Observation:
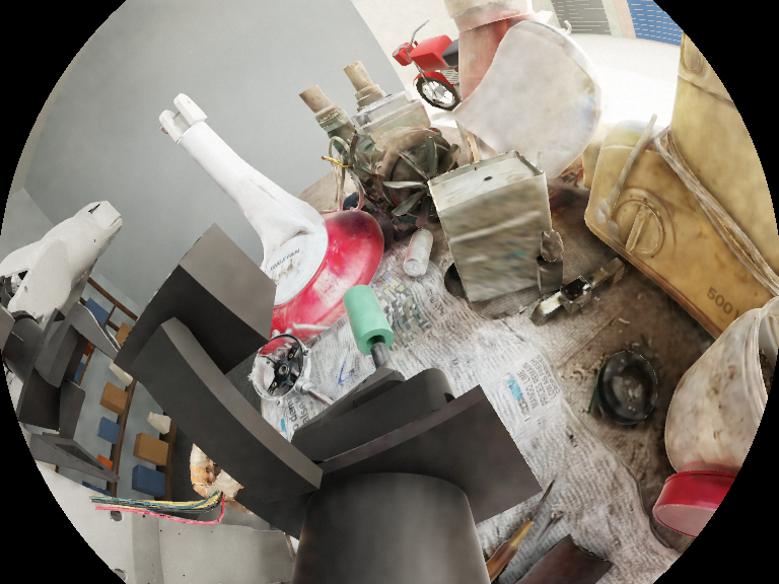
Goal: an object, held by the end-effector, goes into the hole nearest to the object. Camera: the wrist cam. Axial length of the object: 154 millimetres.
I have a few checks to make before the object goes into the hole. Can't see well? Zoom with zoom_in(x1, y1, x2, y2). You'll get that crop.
zoom_in(330, 280, 440, 390)
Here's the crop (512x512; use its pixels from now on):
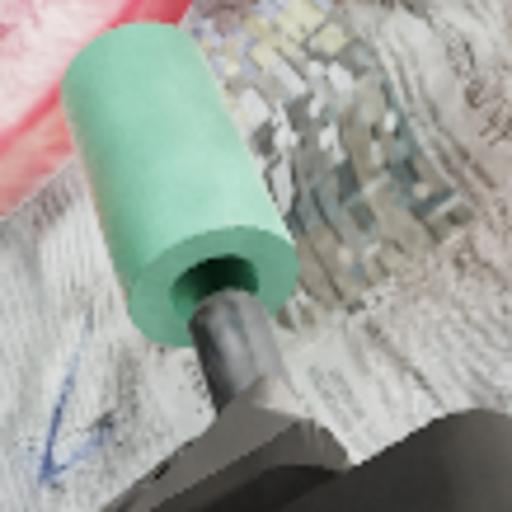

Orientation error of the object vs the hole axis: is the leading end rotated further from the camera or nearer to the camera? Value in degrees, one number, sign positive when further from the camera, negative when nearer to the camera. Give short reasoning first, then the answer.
If it were straight, the object would be seen about 52° from end-on
It's seen about 56° from end-on
Its tail end leans 56 - 52 = 4° further from the camera, so its leading end points nearer to the camera
=> -4

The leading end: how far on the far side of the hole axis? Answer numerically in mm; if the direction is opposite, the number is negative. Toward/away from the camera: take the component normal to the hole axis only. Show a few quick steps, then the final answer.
Leading end at (223, 309), hole at (214, 289)
Gap along the axis ≈ 2.4 mm
Pushed straight in, it lands at (218, 297)
Its miss has a component of 8.8 px further from the camera
Scale that way ≈ 3.94 px/mm
Offset = 8.8 / 3.94 = 2.2 mm
=> 2.2

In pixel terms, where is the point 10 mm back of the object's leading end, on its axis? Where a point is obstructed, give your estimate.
(240, 359)

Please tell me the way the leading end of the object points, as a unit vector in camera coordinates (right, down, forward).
[-0.30, -0.65, 0.70]

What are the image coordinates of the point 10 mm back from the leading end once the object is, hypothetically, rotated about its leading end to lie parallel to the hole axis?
(242, 356)

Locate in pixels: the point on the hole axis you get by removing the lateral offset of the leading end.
(219, 301)
